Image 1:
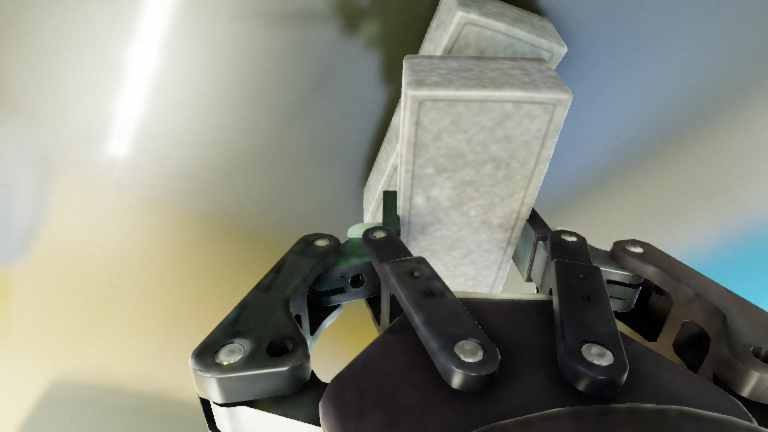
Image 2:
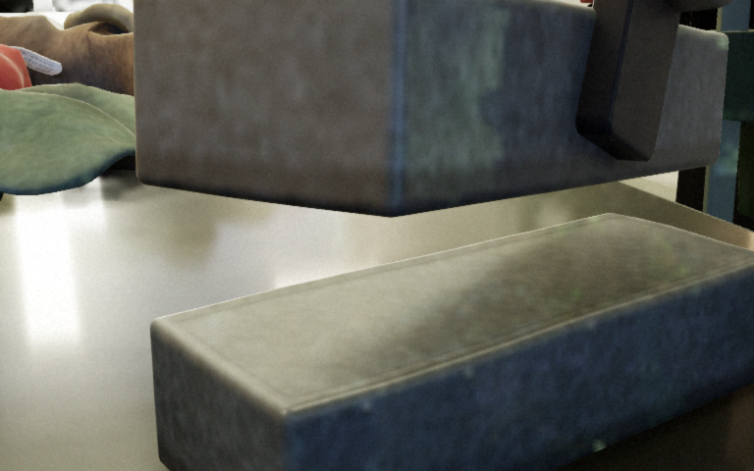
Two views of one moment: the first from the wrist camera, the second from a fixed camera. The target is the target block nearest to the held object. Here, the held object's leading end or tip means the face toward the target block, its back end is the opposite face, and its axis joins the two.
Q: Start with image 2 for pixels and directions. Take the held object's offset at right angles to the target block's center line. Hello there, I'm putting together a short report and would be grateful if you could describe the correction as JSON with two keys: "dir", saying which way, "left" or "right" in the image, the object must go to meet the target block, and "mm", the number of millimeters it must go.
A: {"dir": "right", "mm": 2.2}

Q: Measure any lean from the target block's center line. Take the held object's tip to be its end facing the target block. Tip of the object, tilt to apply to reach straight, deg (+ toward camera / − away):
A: -6.3°

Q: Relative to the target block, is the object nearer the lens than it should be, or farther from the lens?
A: Nearer
